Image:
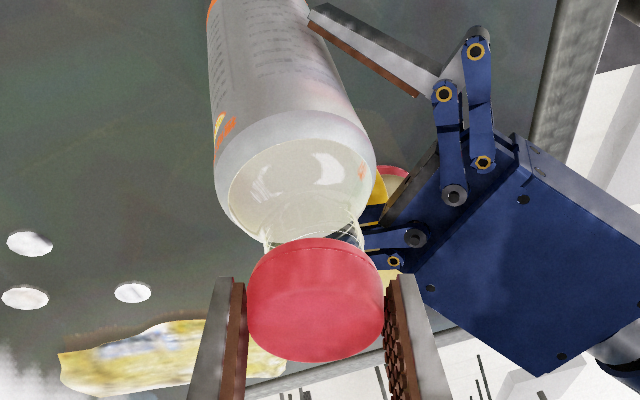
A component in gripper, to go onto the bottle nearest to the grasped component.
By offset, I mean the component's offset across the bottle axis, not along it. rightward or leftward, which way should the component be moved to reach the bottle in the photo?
rightward
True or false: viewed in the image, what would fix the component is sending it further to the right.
True
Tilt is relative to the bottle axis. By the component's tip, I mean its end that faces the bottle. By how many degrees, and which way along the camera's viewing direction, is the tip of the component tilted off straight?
6° away from the camera
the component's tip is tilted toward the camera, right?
no
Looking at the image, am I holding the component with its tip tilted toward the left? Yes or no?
No
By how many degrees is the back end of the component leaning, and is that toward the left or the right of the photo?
9°, toward the left.
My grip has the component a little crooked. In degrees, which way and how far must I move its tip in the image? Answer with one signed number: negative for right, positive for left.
9°
